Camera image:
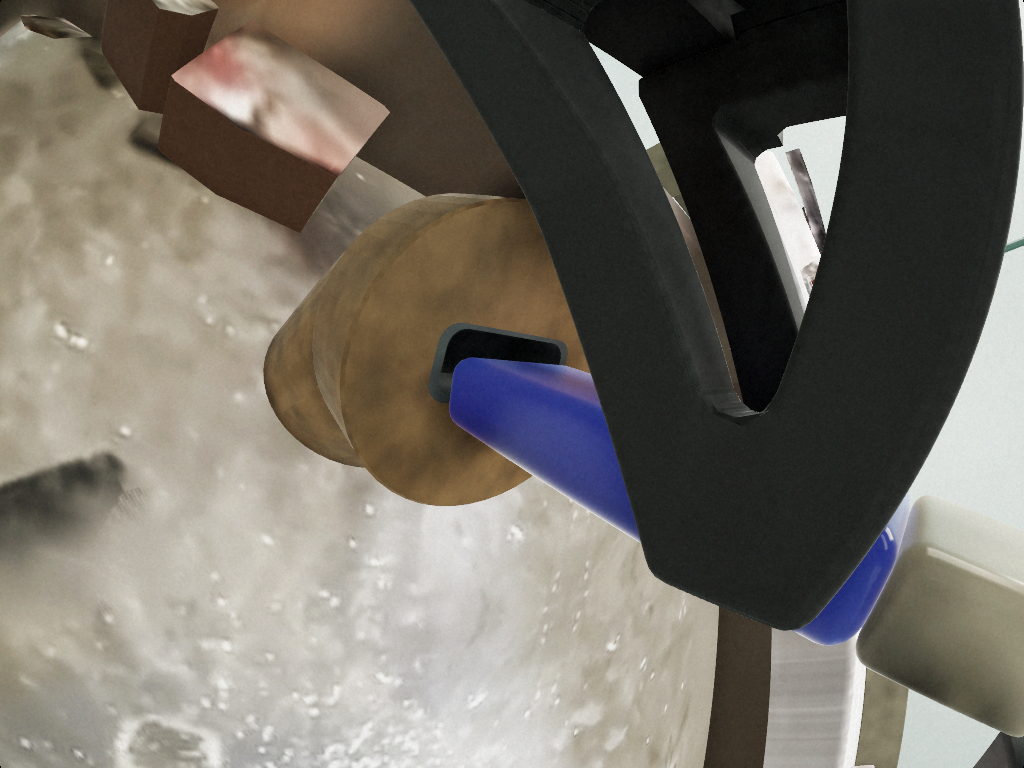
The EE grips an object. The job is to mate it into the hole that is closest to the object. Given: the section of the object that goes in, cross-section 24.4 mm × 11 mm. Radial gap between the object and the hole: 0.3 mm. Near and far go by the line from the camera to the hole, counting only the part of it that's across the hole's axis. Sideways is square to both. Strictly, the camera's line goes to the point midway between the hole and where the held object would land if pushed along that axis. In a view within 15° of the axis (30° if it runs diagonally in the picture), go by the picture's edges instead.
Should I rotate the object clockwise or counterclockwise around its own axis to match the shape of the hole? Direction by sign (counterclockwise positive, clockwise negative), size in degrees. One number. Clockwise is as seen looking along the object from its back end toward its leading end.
-3
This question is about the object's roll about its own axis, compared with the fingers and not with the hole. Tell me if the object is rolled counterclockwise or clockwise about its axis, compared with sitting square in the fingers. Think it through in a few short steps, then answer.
Across its leading end, its midline runs from (503, 419) to (513, 360)
Square in the fingers, that would run from (504, 419) to (512, 360)
So it's rolled about 2° clockwise
So: clockwise
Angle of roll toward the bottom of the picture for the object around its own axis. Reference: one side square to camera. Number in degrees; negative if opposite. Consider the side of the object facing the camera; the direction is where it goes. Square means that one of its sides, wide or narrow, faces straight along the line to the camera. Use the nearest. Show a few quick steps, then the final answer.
Across its leading end, its midline runs from (503, 419) to (513, 360)
Square to the camera, that would run from (495, 417) to (521, 362)
So it's rolled about 18° toward the bottom of the picture
So: 18
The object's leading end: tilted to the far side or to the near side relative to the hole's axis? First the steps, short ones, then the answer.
If it were straight, the object would be seen about 45° from end-on
It's seen about 37° from end-on
Its back end leans 45 - 37 = 8° to the near side, so its leading end points to the far side
So: far side
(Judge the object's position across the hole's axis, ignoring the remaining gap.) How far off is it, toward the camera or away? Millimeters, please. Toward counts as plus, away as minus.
-1.4 mm
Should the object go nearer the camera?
Yes
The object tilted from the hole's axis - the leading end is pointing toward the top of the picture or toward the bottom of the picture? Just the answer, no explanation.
down
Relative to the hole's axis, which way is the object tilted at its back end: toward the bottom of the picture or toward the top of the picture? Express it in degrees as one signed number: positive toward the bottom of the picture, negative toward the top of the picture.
-6
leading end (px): (508, 390)
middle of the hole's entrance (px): (505, 369)
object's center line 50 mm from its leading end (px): (798, 521)
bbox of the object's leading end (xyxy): [445, 356, 561, 419]
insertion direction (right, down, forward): [-0.59, -0.39, 0.71]
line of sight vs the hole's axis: 43 deg
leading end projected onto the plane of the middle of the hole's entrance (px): (501, 385)
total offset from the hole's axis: 3.1 mm
